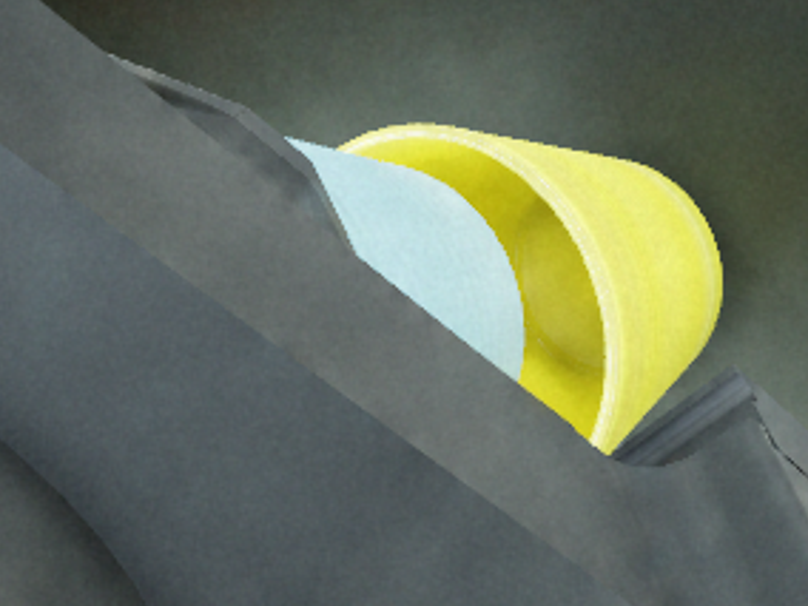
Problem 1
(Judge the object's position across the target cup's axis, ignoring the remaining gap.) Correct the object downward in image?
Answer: Yes
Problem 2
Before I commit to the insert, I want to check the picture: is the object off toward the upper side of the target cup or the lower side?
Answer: It's off toward the upper side in the picture.
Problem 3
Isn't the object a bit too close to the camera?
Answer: Yes
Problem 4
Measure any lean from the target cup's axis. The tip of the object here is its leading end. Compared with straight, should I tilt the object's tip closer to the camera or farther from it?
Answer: Closer to the camera.
